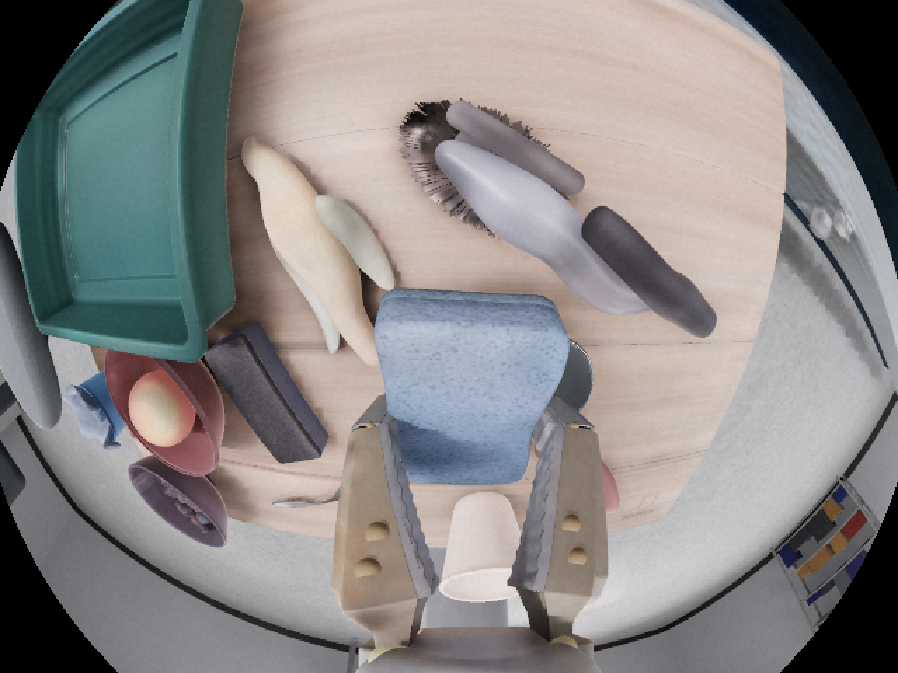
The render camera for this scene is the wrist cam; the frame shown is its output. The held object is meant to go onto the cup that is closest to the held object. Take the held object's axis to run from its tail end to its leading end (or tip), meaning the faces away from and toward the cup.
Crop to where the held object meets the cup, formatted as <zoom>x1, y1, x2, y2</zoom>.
<zoom>290, 203, 760, 673</zoom>
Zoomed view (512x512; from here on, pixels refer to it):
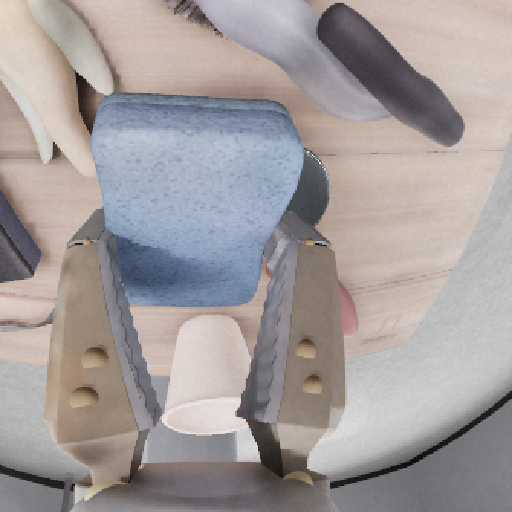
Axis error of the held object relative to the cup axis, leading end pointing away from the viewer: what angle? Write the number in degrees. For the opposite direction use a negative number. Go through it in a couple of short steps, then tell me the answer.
Leading end at [191, 209]
20 mm back along its center line: [193, 250]
If it were straight, that would be at [193, 241]
The difference has a component of 10.0 px away from the viewer
At about 2.04 px/mm, that's 10.0 / 2.04 = 4.9 mm
Its tail end leans asin(4.9 / 20) = 14° that way, so its leading end points toward the viewer
Final answer: -14
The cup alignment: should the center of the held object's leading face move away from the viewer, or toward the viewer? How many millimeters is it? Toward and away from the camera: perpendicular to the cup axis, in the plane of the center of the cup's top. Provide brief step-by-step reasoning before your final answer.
Leading end at [191, 209], cup at [265, 205]
Gap along the axis ≈ 16.3 mm
Pushed straight on, it lands at [190, 188]
Its miss has a component of 34.1 px toward the viewer
Scale that way ≈ 1.79 px/mm
Offset = 34.1 / 1.79 = 19.1 mm
Final answer: away, 19.1 mm
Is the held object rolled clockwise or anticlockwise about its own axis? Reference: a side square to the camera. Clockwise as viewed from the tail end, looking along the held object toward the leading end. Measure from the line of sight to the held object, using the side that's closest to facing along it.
clockwise
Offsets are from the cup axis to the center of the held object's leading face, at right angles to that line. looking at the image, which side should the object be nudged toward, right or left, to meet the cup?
right
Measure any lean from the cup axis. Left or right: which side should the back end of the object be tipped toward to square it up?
Right
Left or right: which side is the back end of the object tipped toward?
Left
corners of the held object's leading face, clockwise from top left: [92, 91], [298, 92], [248, 274], [127, 275]
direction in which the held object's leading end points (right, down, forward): [0.01, -0.65, 0.76]
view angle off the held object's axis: 51°
